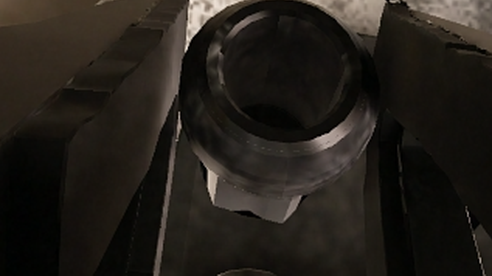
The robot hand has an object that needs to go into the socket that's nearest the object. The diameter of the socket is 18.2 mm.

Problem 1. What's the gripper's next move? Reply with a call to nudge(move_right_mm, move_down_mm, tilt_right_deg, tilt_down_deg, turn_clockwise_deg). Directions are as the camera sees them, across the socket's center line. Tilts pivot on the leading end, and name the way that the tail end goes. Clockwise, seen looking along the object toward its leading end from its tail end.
nudge(0.5, -2.6, -4, 13, 0)

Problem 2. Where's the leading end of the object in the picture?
[260, 158]

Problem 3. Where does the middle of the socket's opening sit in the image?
[259, 154]

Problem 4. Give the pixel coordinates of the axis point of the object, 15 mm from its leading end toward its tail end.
[271, 115]

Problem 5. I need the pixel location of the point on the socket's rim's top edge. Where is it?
[258, 93]

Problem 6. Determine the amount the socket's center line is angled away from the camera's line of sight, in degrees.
6°

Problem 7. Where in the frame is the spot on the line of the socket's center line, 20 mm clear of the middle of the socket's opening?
[263, 139]

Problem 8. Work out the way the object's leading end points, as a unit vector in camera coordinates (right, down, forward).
[-0.02, 0.53, 0.85]

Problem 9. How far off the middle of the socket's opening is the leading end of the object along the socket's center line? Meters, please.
Unclear when looking along the axis: probably 0.014 to 0.029 m. A side view would help.

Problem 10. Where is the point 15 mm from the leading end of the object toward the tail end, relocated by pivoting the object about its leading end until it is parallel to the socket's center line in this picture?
[263, 144]

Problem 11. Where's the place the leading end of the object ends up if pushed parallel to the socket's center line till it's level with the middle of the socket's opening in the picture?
[256, 172]

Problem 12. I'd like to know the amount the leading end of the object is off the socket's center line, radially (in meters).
0.003 m
